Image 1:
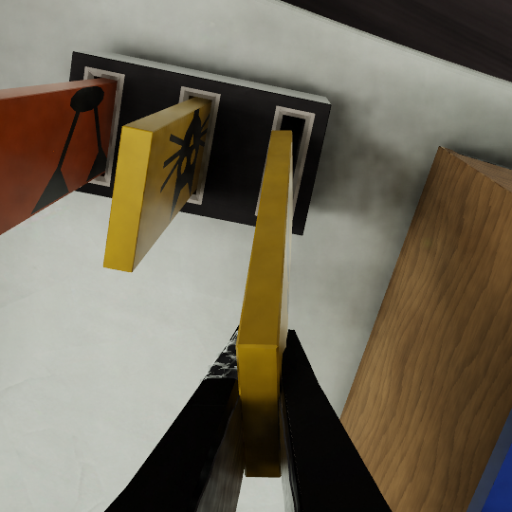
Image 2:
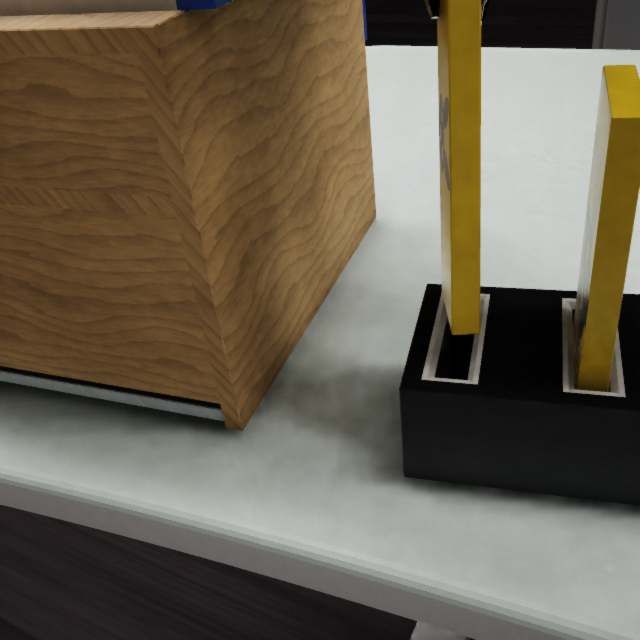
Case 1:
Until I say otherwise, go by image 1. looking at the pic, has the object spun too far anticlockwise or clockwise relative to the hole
anticlockwise
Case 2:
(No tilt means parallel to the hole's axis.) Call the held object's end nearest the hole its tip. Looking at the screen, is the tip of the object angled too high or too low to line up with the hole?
Too high
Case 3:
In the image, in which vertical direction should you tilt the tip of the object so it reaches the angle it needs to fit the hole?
Down
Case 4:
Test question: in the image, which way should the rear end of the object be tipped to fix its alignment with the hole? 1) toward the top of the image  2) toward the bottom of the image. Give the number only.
1
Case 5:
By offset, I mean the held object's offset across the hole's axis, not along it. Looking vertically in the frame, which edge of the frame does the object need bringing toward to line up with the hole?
The top edge
